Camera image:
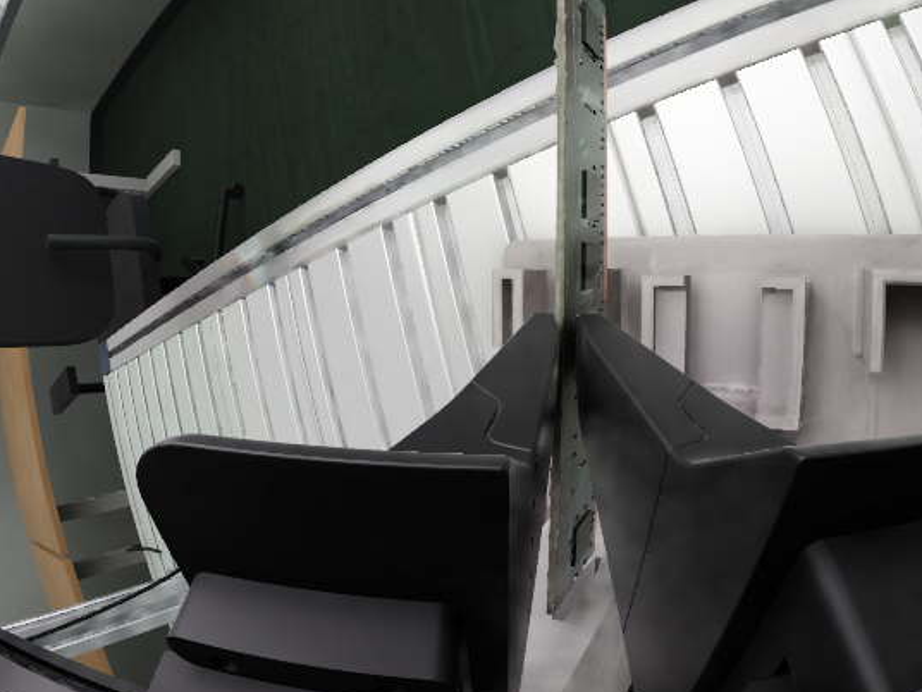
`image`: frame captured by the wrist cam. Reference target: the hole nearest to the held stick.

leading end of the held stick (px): [573, 579]
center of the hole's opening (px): [579, 585]
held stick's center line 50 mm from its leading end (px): [582, 368]
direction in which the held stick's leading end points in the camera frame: [-0.01, 1.00, 0.05]
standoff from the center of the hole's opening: 2.5 mm
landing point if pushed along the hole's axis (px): [572, 589]
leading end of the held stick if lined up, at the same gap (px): [580, 576]
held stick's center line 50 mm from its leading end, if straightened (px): [579, 366]
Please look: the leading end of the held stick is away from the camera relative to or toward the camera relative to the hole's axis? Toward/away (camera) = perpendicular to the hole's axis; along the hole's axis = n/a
toward
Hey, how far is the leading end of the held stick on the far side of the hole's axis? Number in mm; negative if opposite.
-1.6
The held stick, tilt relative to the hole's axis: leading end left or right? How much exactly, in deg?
left, 1°
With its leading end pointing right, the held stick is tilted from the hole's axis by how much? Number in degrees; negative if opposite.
-1
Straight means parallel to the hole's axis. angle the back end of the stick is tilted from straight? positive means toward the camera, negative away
+2°
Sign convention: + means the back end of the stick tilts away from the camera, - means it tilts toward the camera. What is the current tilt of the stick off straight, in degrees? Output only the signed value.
-2
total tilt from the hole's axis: 2°
